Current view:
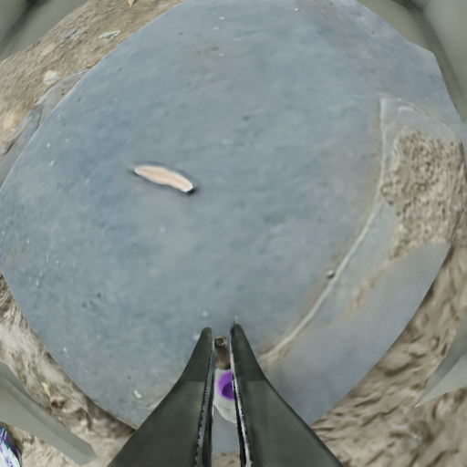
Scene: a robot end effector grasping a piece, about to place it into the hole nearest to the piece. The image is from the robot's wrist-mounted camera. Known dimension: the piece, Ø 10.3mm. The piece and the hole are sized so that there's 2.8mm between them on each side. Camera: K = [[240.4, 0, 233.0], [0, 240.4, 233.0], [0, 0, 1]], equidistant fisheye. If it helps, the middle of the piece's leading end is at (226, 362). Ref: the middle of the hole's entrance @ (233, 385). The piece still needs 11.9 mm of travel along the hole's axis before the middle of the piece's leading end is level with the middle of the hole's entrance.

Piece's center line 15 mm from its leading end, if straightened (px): (221, 348)
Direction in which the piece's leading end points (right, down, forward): [0.10, 0.84, 0.53]
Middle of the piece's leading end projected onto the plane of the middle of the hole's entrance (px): (229, 372)
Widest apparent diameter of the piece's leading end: 20 px
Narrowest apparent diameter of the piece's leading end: 17 px
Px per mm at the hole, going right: 1.9

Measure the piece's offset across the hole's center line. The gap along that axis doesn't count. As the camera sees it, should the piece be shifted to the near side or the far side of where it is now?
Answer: the near side

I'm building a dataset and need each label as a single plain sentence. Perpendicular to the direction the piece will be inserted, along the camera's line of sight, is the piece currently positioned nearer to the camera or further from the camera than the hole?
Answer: It is positioned further from the camera.
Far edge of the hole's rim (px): (229, 372)
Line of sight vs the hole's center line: 22°
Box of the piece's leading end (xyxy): [216, 354, 236, 371]
